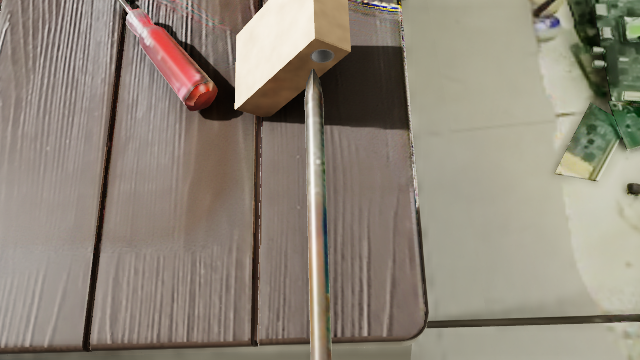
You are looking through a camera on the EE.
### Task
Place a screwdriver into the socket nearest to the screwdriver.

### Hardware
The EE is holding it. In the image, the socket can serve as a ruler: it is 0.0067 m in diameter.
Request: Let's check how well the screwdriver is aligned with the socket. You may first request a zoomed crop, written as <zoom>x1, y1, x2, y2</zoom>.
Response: <zoom>240, 10, 370, 140</zoom>
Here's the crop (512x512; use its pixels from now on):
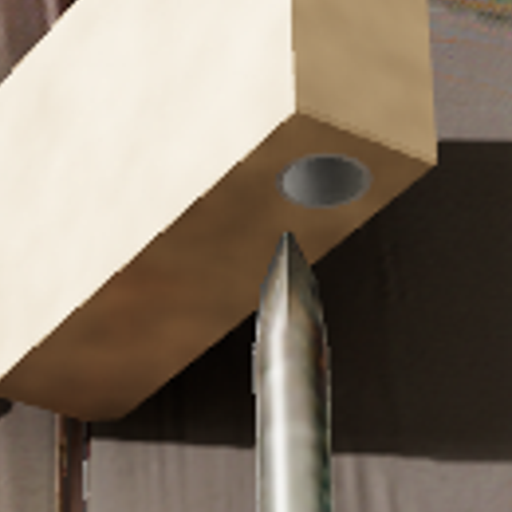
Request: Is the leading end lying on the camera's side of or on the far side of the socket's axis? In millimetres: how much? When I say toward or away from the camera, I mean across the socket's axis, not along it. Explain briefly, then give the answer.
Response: Leading end at (287, 233), socket at (323, 181)
Gap along the axis ≈ 5.9 mm
Pushed straight in, it lands at (285, 170)
Its miss has a component of 12.1 px towards the camera
Scale that way ≈ 7.17 px/mm
Offset = 12.1 / 7.17 = 1.7 mm
Final answer: Camera's side, 1.7 mm
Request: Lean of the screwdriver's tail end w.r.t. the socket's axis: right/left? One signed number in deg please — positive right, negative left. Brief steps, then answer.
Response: Leading end at (287, 233)
20 mm back along its center line: (295, 468)
If it were straight, that would be at (295, 458)
The difference has a component of 0.7 px left
At about 13.13 px/mm, that's 0.7 / 13.13 = 0.1 mm
Its tail end leans asin(0.1 / 20) = 0° that way
Final answer: 0
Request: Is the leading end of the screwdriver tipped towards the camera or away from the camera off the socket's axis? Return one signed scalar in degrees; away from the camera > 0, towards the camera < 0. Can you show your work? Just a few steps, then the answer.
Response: Leading end at (287, 233)
20 mm back along its center line: (295, 468)
If it were straight, that would be at (295, 458)
The difference has a component of 10.4 px away from the camera
At about 6.08 px/mm, that's 10.4 / 6.08 = 1.7 mm
Its tail end leans asin(1.7 / 20) = 5° that way, so its leading end points towards the camera
Final answer: -5
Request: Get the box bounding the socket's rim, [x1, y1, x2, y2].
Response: [282, 157, 365, 205]
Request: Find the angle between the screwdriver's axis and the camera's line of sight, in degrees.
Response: 62°
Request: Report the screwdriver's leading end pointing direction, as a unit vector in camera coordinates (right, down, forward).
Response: [-0.03, -0.95, 0.30]
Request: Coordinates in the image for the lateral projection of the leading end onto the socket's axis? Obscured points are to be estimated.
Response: (326, 243)
